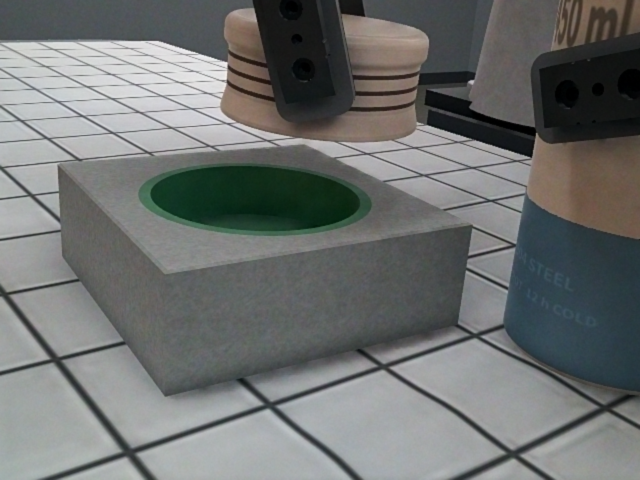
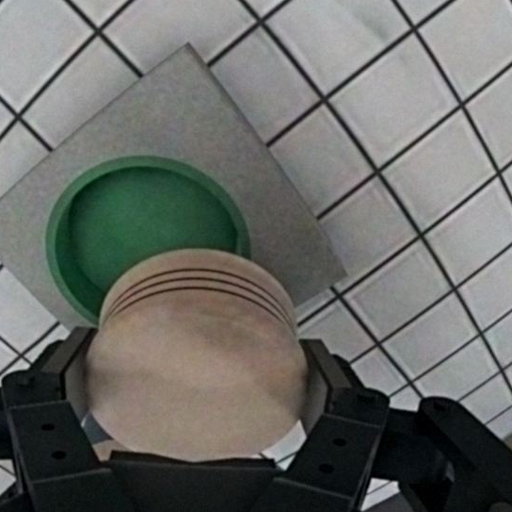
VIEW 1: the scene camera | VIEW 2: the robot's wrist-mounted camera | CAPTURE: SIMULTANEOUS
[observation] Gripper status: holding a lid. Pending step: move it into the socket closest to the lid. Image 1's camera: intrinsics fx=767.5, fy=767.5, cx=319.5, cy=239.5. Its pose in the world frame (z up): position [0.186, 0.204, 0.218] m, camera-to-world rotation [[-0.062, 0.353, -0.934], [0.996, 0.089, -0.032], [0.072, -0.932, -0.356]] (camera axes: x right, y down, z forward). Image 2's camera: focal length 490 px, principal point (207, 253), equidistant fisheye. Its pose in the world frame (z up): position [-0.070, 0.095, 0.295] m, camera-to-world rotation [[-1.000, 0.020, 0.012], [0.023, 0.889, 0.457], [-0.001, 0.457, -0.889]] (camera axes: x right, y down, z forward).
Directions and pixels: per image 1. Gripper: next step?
Move the lid 18.6 mm to the left and 16.7 mm toward the viewer. Then slide it straight in.
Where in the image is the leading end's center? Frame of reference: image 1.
(318, 116)
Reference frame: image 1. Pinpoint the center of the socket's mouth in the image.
(256, 194)
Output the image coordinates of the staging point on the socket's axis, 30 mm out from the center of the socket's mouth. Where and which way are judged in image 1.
(260, 101)
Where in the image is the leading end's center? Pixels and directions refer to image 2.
(198, 335)
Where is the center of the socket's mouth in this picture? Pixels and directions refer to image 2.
(146, 257)
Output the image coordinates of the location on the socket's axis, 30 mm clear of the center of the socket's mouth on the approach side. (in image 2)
(135, 303)
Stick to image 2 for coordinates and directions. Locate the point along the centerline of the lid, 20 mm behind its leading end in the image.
(196, 377)
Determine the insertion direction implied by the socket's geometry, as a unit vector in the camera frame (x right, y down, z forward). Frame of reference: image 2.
[0.00, -0.46, 0.89]
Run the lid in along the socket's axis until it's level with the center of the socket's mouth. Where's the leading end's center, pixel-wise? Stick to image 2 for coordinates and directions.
(199, 297)
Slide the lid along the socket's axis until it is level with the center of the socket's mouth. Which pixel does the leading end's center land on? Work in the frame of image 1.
(313, 183)
